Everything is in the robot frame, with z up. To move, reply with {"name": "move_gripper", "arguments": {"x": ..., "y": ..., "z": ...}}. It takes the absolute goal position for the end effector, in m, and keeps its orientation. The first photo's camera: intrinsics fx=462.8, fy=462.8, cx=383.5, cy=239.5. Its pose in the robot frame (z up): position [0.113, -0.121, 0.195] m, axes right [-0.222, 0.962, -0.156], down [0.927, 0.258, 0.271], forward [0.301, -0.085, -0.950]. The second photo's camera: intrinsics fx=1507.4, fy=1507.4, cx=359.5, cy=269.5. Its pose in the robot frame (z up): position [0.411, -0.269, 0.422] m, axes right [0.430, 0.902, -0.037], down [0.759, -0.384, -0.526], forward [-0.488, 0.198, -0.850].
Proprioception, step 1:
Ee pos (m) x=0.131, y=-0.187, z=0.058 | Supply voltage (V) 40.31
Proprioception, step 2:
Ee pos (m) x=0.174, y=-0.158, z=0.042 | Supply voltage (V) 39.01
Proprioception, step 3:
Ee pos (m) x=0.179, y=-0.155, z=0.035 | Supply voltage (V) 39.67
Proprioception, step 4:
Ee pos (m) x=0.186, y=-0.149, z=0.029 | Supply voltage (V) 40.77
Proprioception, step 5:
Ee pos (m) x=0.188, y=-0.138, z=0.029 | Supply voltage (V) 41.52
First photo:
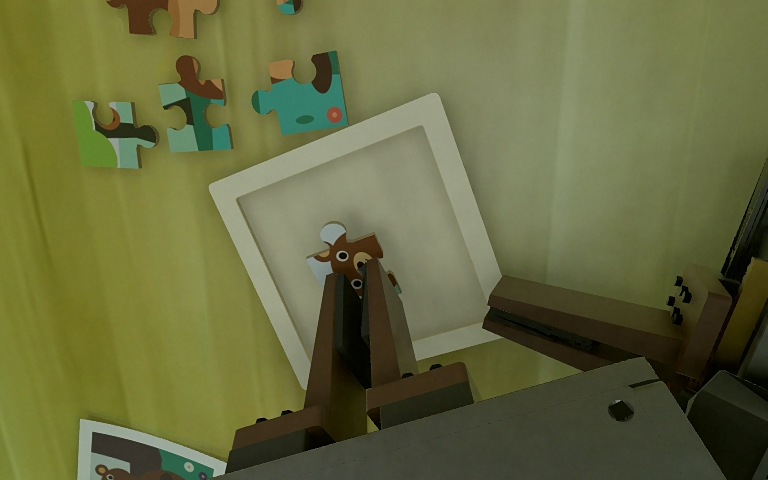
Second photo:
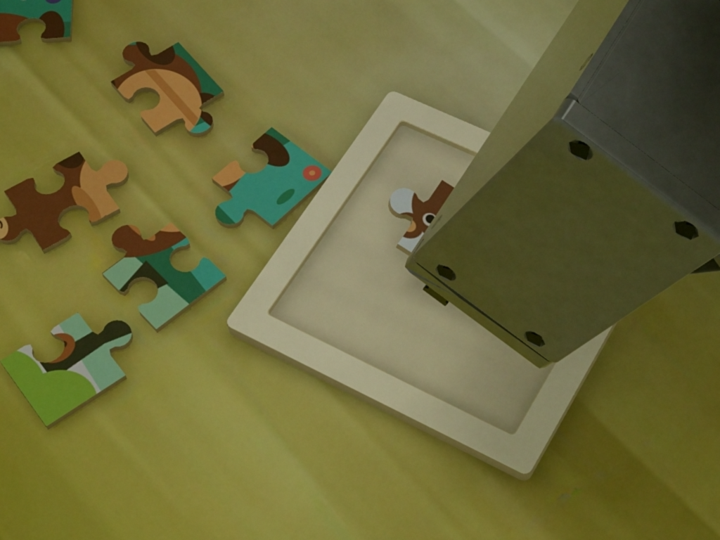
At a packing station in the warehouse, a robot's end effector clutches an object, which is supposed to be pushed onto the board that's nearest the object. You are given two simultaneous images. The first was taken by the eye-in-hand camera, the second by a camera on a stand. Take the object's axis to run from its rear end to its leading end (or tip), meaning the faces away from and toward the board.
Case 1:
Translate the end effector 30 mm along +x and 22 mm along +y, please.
{"name": "move_gripper", "arguments": {"x": 0.218, "y": -0.116, "z": 0.029}}
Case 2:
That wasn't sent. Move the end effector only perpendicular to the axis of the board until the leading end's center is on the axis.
{"name": "move_gripper", "arguments": {"x": 0.187, "y": -0.139, "z": 0.029}}
